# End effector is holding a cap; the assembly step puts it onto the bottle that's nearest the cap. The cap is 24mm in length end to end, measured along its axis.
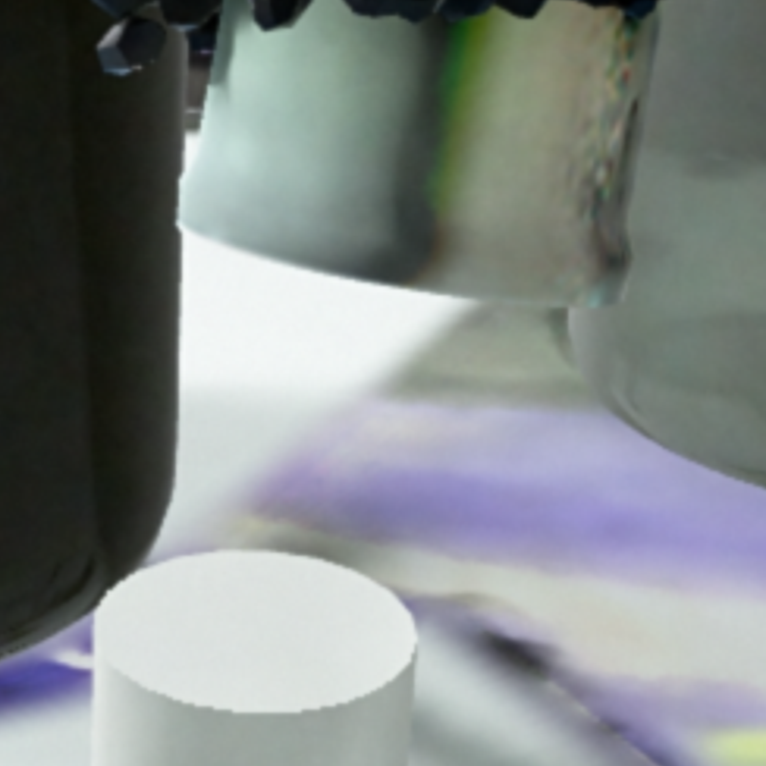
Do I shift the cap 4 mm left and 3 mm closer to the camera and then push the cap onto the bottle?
Not yet. Swing the cap's tail end 6° left and 14° closer to the camera, pivoting on its lower end. Then make that move, and push it straight on.
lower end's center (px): (399, 258)
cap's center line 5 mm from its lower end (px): (426, 105)
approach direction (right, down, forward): [-0.02, 0.90, 0.43]
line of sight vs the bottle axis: 60°
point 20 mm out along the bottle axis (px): (279, 41)
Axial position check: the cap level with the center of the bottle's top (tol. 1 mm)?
no
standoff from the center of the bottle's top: 12 mm
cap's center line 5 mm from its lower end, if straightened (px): (409, 110)
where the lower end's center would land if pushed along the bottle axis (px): (378, 583)
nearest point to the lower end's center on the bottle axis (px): (268, 291)
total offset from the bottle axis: 5 mm
